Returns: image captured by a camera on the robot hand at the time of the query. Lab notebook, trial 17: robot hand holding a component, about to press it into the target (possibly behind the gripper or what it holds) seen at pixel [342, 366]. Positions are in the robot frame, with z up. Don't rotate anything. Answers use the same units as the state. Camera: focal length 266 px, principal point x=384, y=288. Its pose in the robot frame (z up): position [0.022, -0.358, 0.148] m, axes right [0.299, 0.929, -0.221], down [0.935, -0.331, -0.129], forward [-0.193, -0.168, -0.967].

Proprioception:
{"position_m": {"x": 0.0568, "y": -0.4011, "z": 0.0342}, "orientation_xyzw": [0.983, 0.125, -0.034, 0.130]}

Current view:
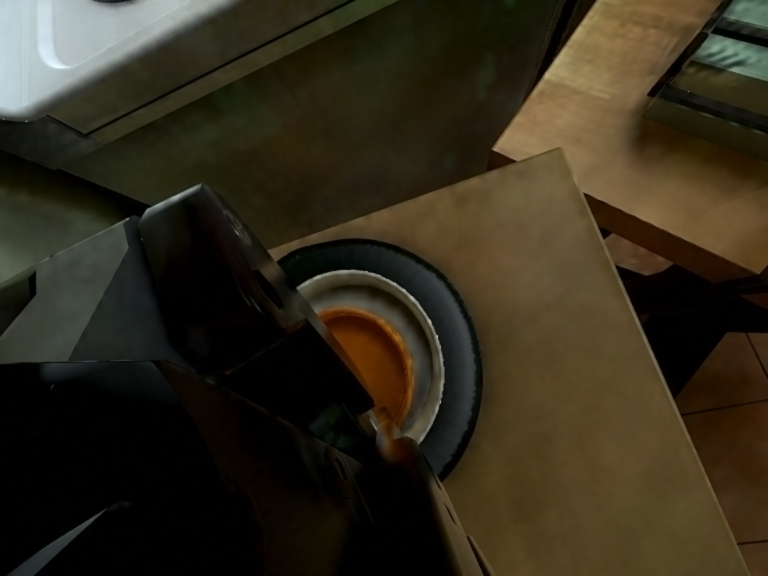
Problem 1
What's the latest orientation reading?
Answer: [0.983, 0.125, -0.034, 0.130]
